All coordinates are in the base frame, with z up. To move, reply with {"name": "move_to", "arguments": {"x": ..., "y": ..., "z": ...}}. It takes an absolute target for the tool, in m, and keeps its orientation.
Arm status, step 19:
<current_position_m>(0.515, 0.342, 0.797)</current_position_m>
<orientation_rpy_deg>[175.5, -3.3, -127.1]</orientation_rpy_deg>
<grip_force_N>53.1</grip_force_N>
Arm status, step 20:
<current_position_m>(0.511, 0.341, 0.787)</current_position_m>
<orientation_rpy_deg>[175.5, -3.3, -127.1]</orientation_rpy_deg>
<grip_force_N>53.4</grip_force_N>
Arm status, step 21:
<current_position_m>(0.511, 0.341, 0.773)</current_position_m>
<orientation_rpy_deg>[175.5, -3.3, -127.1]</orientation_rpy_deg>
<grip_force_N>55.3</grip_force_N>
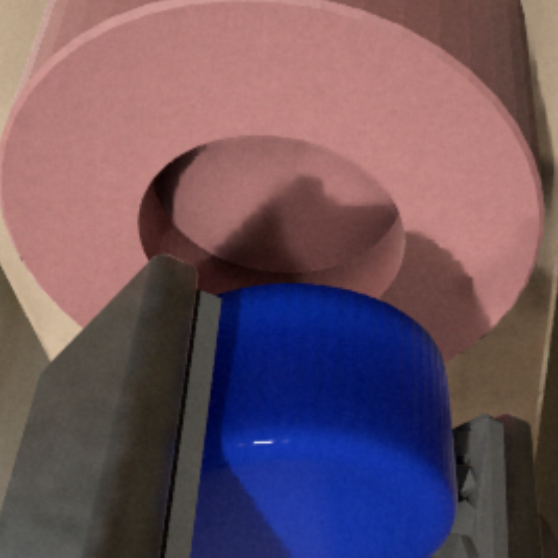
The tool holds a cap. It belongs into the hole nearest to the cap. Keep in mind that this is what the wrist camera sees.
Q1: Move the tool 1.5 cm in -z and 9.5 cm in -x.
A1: {"name": "move_to", "arguments": {"x": 0.416, "y": 0.341, "z": 0.758}}

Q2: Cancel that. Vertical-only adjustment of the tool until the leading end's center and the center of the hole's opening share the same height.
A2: {"name": "move_to", "arguments": {"x": 0.511, "y": 0.341, "z": 0.748}}
